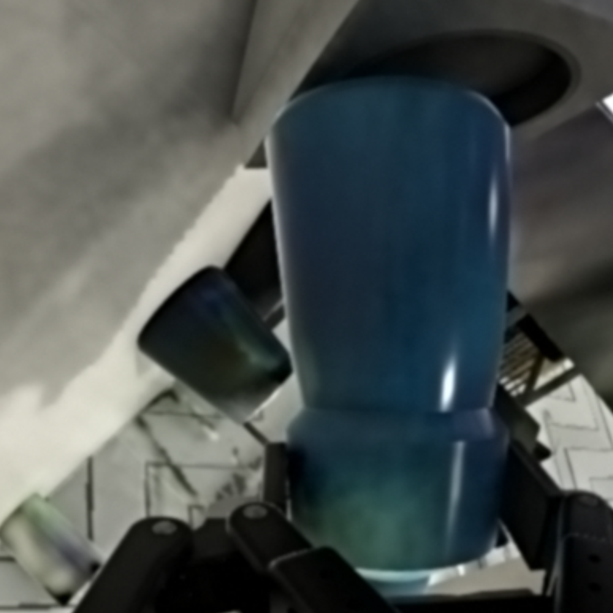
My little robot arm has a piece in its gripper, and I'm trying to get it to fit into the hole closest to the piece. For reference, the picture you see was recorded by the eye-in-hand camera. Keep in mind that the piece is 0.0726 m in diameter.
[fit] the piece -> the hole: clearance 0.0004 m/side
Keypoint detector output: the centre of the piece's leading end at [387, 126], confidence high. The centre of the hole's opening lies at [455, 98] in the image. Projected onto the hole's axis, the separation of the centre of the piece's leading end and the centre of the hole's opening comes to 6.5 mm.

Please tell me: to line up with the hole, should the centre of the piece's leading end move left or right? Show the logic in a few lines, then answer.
Leading end at [387, 126], hole at [455, 98]
Gap along the axis ≈ 6.5 mm
Pushed straight in, it lands at [383, 107]
Its miss has a component of 71.9 px left
Scale that way ≈ 3.28 px/mm
Offset = 71.9 / 3.28 = 21.9 mm
Answer: right
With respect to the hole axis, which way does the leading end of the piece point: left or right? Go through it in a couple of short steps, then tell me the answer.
Leading end at [387, 126]
50 mm back along its center line: [395, 288]
If it were straight, that would be at [418, 286]
The difference has a component of 23.5 px left
At about 3.48 px/mm, that's 23.5 / 3.48 = 6.8 mm
Its back end leans asin(6.8 / 50) = 8° that way, so its leading end points right
Answer: right
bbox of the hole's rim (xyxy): [335, 35, 571, 144]
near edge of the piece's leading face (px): [366, 75]
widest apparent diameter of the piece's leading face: 229 px
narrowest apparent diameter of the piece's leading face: 88 px
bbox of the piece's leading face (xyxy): [272, 74, 501, 162]
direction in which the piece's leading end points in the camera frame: [-0.02, -0.99, -0.11]
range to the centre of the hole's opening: 18.7 cm
